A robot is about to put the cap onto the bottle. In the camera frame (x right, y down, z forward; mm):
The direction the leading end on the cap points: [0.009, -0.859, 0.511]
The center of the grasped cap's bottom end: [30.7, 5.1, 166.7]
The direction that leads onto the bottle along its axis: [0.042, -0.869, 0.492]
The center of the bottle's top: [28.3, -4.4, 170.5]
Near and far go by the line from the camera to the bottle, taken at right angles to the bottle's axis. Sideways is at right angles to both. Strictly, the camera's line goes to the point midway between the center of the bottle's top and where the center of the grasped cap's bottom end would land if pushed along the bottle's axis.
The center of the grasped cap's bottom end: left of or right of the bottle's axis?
right
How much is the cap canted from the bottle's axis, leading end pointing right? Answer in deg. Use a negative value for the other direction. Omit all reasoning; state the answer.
-2
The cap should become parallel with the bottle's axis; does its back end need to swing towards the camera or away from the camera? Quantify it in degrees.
1° away
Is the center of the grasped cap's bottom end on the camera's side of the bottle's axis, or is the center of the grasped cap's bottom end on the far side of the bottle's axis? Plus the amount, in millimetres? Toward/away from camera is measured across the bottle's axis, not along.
2 mm to the far side
